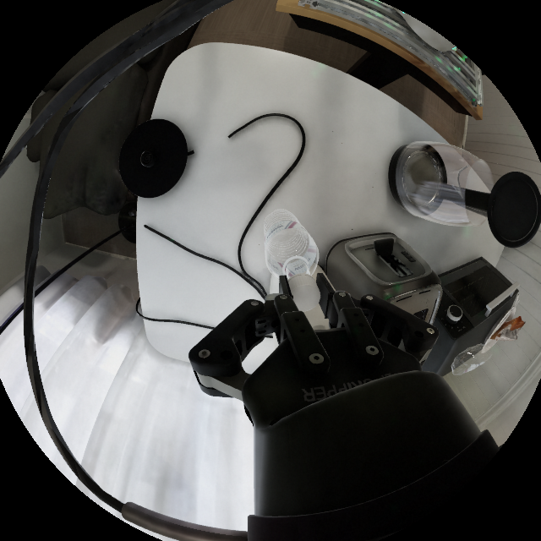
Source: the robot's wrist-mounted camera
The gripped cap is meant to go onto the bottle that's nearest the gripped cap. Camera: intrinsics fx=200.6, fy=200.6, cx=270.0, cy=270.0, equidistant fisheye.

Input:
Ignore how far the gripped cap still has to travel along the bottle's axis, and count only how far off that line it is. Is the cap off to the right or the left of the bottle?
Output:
It's off to the left.
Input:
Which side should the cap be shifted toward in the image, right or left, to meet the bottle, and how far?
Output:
Right, 2 mm
